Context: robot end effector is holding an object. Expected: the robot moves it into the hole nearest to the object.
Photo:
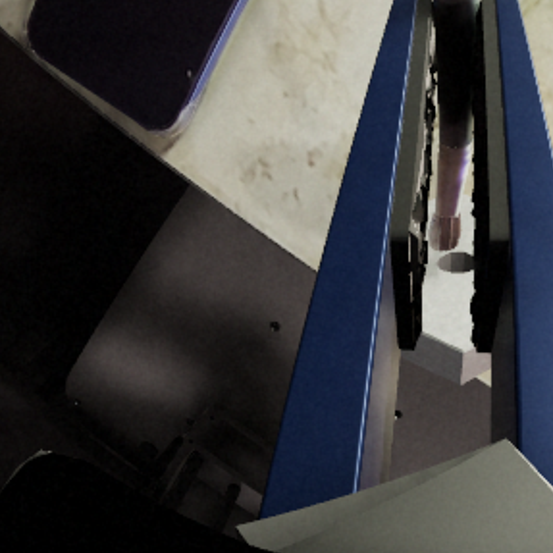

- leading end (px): x=443, y=248
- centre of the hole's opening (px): x=458, y=262
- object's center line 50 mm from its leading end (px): x=448, y=117
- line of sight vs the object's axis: 30°
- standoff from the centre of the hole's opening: 4.8 mm
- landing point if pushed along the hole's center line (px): x=443, y=260
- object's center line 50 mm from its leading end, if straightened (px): x=446, y=92
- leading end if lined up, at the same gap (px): x=459, y=250

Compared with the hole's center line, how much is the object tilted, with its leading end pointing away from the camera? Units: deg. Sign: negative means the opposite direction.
9

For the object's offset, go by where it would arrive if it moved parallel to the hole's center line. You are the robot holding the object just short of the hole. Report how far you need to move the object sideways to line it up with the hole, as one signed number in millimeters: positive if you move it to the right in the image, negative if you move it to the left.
+4.1 mm

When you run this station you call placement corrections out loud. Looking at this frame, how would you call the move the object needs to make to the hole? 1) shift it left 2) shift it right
2
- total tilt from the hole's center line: 9°
